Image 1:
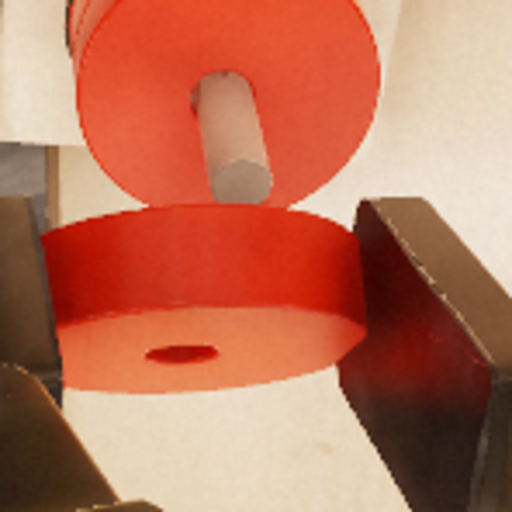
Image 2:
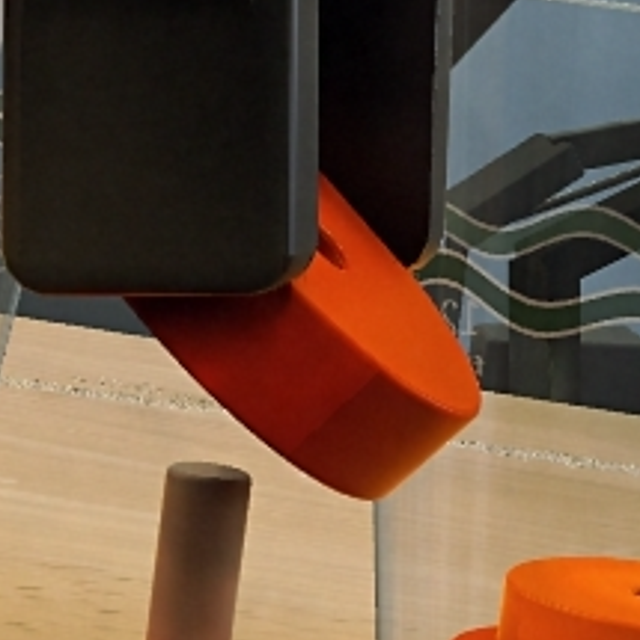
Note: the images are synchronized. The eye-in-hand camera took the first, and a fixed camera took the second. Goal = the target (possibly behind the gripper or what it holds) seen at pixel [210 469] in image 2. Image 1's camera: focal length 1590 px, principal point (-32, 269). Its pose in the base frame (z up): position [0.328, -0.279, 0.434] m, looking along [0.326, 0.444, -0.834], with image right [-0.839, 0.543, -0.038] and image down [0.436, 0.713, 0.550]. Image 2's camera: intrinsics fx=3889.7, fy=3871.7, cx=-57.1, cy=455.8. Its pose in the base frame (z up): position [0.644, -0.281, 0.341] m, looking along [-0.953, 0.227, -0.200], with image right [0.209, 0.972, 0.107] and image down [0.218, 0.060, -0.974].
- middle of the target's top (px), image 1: (241, 186)
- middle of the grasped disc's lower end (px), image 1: (179, 260)
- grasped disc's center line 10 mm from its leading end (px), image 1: (186, 353)
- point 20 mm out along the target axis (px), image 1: (262, 287)
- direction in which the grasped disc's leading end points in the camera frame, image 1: [-0.03, -0.95, 0.30]
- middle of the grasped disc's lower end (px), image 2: (219, 322)
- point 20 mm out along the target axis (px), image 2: (241, 220)
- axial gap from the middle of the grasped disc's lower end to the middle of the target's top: 13 mm
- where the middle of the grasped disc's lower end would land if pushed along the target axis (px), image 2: (198, 487)
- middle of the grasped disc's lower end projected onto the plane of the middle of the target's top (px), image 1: (171, 196)

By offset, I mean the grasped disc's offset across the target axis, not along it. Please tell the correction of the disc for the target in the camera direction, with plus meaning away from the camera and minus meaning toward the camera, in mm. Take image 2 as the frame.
+8 mm

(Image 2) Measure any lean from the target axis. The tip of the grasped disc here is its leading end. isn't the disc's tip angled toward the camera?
no
